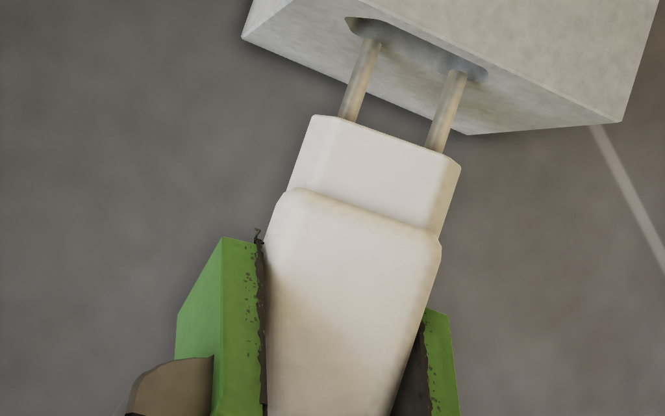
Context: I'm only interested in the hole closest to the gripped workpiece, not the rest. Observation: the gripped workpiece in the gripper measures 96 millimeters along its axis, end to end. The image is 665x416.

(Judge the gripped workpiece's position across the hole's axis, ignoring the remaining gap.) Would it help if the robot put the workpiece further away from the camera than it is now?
No
